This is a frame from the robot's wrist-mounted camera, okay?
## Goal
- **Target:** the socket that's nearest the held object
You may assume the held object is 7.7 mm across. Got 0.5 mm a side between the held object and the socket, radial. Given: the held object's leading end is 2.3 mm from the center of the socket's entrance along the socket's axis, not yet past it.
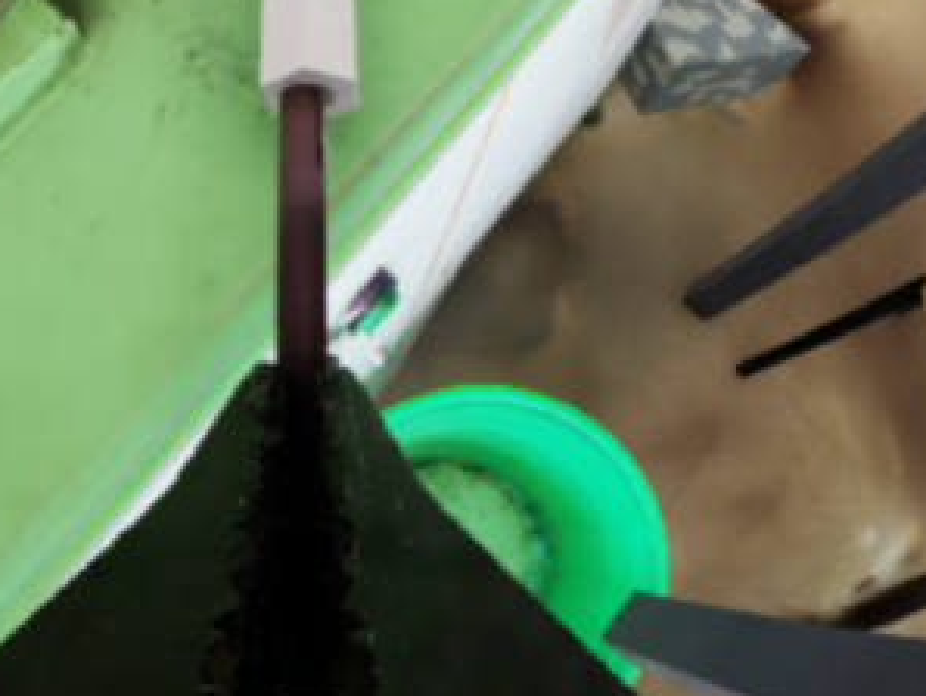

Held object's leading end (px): (301, 97)
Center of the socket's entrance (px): (310, 97)
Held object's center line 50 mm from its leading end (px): (301, 394)
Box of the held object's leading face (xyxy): [278, 83, 324, 109]
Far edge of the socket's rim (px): (310, 109)
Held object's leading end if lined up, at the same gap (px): (310, 108)
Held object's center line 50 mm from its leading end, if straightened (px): (301, 398)
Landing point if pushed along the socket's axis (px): (301, 85)
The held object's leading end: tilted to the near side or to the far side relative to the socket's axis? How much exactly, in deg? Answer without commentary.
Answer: Far side, 4°
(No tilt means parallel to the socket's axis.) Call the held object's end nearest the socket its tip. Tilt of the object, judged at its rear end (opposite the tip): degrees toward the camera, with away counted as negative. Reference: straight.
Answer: 4°
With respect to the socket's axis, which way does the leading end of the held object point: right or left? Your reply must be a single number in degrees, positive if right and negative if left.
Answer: 0
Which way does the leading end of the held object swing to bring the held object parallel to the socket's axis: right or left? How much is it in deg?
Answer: 0°
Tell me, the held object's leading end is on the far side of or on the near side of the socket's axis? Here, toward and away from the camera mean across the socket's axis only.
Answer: Near side
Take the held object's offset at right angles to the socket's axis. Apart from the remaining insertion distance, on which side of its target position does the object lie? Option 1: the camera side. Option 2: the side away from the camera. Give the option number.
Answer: 1
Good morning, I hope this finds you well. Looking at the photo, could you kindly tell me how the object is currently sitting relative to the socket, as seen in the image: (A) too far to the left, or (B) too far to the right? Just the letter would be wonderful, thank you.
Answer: A
